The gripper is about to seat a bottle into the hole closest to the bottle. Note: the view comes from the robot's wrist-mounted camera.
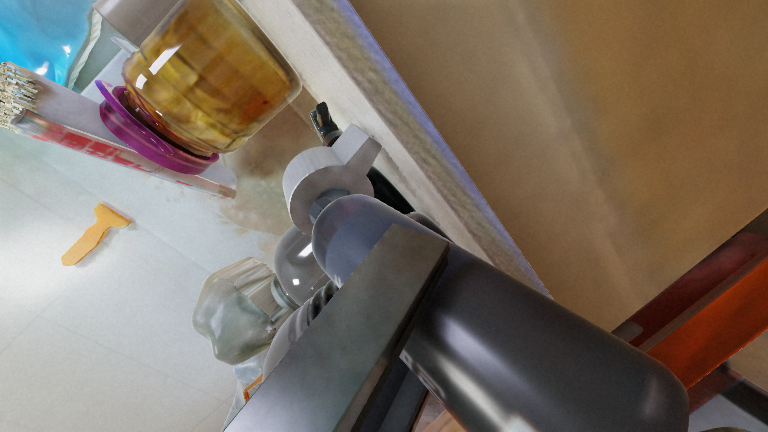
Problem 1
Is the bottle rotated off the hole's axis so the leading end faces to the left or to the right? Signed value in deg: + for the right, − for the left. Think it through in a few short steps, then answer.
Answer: Leading end at (323, 210)
50 mm back along its center line: (368, 247)
If it were straight, that would be at (345, 261)
The difference has a component of 26.8 px to the right
At about 1.94 px/mm, that's 26.8 / 1.94 = 13.8 mm
Its back end leans asin(13.8 / 50) = 16° that way, so its leading end points to the left
So: -16
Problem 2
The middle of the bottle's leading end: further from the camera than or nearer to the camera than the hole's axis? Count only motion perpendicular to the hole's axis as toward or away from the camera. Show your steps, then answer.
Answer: Leading end at (323, 210), hole at (334, 205)
Gap along the axis ≈ 19.3 mm
Pushed straight in, it lands at (316, 197)
Its miss has a component of 15.2 px nearer to the camera
Scale that way ≈ 1.14 px/mm
Offset = 15.2 / 1.14 = 13.3 mm
So: Nearer
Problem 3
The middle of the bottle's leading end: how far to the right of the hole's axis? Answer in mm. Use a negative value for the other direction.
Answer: -8.9
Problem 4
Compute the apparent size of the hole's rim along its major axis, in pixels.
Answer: 42 px
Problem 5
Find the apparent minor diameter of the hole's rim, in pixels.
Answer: 35 px
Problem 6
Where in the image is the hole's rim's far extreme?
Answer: (341, 220)
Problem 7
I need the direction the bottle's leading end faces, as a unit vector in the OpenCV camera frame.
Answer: [-0.65, -0.41, 0.64]
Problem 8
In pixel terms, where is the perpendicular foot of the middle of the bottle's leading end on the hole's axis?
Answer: (342, 219)
